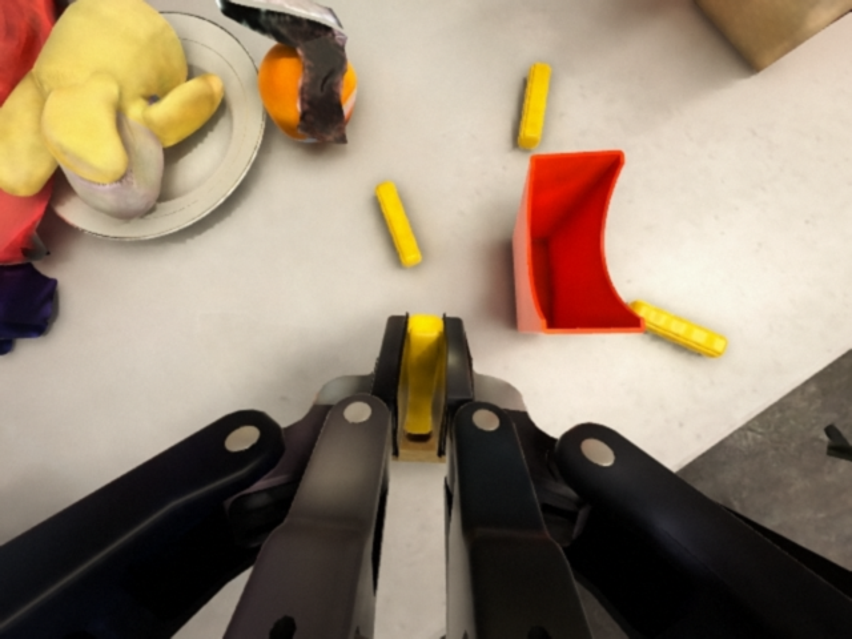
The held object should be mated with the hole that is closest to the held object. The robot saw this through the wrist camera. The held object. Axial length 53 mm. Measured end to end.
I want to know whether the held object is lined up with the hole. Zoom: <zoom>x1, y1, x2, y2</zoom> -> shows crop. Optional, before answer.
<zoom>330, 340, 550, 560</zoom>
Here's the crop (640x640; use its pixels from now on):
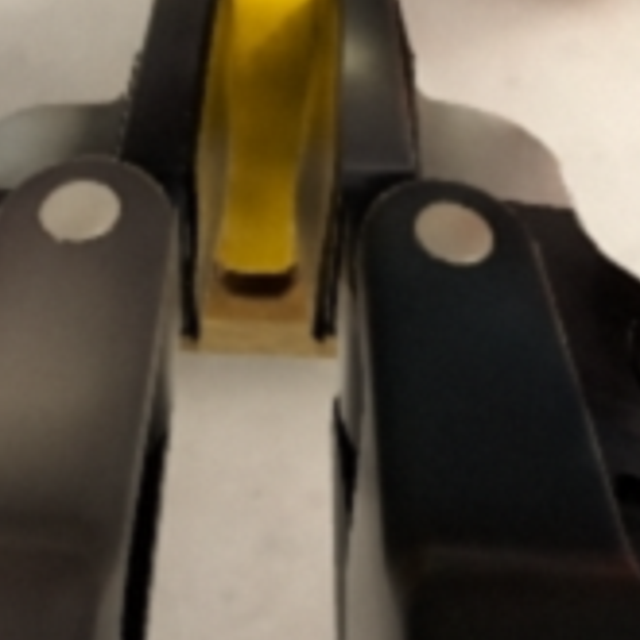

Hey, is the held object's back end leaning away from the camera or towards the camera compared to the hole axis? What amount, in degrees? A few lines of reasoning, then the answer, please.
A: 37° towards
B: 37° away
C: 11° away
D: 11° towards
Leading end at [257, 246]
30 mm back along its center line: [267, 99]
If it were straight, that would be at [264, 139]
The difference has a component of 42.2 px away from the camera
At about 7.41 px/mm, that's 42.2 / 7.41 = 5.7 mm
Its back end leans asin(5.7 / 30) = 11° that way, so its leading end points towards the camera
Answer: C

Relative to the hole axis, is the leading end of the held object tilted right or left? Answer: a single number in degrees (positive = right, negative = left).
0

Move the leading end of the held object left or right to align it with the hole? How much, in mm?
Right, 0.3 mm

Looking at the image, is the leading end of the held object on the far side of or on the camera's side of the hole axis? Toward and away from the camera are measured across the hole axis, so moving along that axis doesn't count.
Camera's side

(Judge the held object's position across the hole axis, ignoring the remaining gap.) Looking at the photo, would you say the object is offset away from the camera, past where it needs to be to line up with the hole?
No
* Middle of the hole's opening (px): [258, 262]
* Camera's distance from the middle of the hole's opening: 16.1 cm
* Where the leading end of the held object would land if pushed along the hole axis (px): [252, 320]
